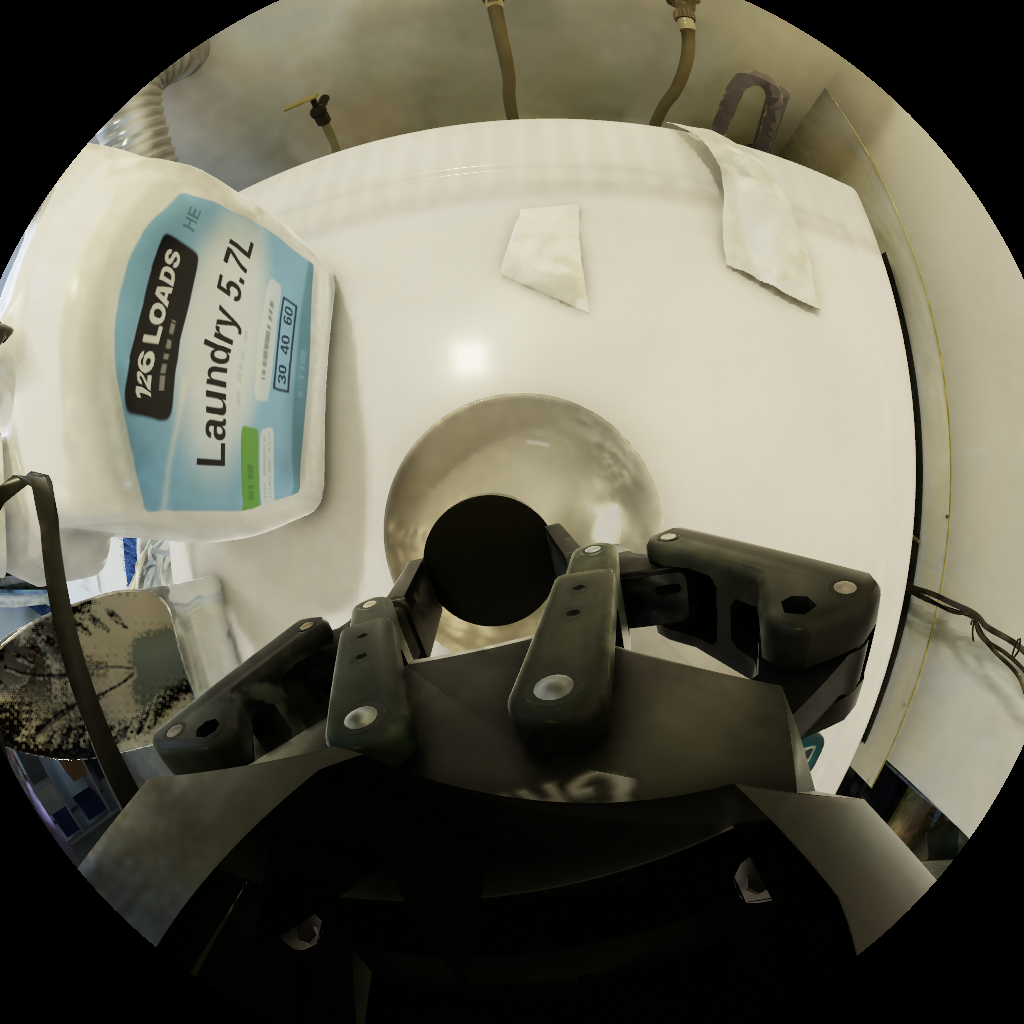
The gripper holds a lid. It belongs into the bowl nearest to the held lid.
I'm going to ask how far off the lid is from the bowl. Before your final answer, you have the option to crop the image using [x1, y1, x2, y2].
[260, 310, 820, 870]
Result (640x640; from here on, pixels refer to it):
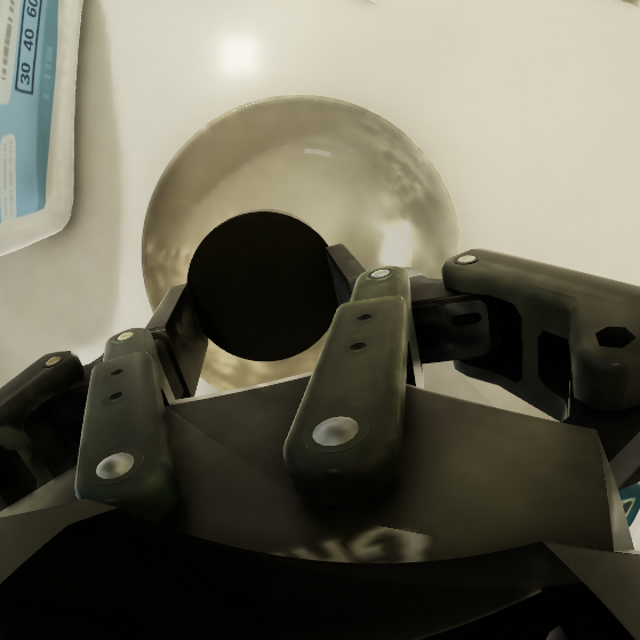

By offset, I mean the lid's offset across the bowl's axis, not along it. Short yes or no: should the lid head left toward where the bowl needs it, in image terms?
No

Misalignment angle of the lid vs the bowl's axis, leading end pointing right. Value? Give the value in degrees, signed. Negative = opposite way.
-7

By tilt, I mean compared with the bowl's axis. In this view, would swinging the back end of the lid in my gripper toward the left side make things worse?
No

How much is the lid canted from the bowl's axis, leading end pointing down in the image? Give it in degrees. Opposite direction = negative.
-3

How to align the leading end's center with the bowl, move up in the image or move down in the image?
up

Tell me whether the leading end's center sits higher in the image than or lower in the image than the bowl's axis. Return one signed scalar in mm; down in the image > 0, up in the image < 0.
2.0
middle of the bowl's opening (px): (297,261)
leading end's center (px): (265,279)
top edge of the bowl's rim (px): (297,99)
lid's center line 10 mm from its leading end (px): (264,286)
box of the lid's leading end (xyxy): [195, 208, 336, 346]
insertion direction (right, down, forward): [0.10, -0.06, 0.99]
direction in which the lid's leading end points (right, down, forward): [-0.01, -0.11, 0.99]

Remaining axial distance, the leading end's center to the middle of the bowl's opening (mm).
Can't tell exactly when looking along the axis: about 24 to 43 mm. A side view would settle it.
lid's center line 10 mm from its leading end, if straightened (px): (260,285)
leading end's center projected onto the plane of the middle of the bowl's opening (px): (277,265)
